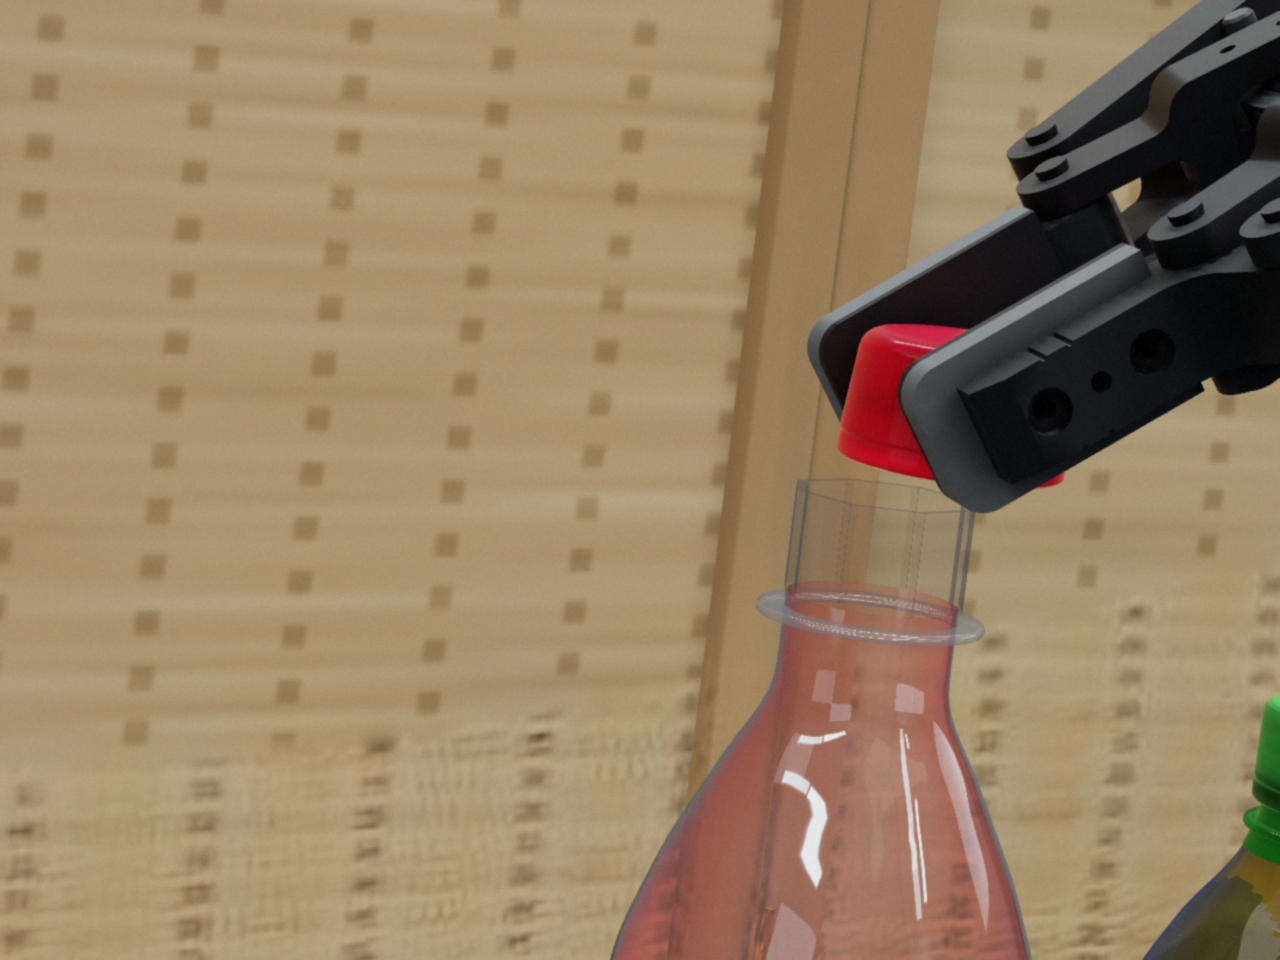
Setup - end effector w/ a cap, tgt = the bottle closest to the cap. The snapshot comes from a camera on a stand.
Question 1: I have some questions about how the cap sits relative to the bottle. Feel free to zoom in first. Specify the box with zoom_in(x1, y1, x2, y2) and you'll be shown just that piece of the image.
zoom_in(650, 260, 1210, 820)
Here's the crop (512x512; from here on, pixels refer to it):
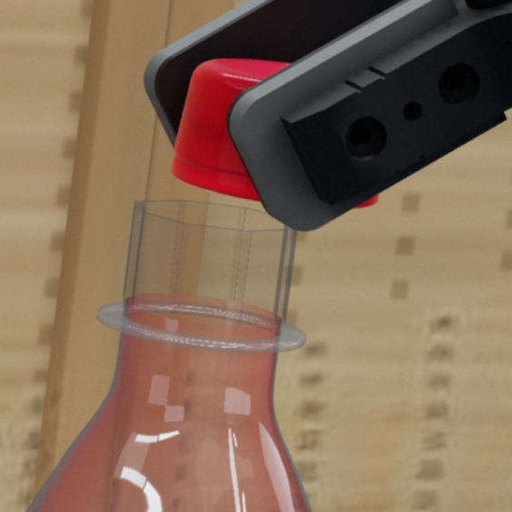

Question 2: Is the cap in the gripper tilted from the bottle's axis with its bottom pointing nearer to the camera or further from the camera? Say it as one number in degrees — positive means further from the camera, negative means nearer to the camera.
+1

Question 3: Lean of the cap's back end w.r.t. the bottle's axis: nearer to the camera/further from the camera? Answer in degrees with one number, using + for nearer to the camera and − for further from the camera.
+1

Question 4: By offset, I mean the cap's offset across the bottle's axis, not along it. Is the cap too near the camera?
No

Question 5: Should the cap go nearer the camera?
Yes
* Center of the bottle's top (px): [215, 215]
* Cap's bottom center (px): [274, 188]
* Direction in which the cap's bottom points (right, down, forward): [-0.13, 0.98, 0.16]
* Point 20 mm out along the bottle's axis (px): [231, 85]
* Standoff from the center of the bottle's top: 4.8 mm
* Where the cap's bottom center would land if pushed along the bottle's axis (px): [270, 218]
